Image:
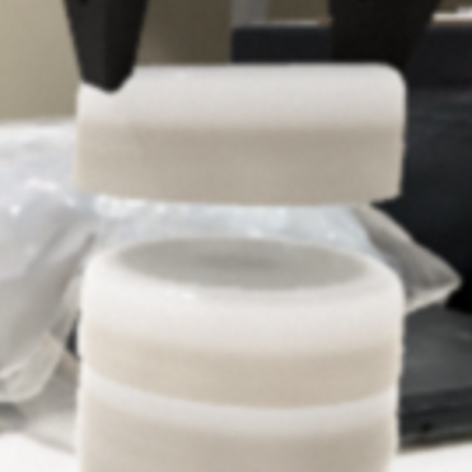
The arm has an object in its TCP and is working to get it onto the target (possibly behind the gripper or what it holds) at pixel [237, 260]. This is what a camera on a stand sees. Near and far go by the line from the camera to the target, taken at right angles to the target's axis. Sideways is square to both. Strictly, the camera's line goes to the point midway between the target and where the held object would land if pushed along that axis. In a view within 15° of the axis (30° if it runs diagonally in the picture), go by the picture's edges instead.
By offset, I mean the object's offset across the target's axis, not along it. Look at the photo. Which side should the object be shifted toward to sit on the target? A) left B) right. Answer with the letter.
B
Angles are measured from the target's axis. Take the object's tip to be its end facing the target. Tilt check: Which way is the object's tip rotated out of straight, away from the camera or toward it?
The tip is rotated 3° toward the camera.
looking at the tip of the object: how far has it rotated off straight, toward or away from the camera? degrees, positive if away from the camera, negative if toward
-3°
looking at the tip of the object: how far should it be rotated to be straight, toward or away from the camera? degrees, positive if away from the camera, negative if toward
+3°
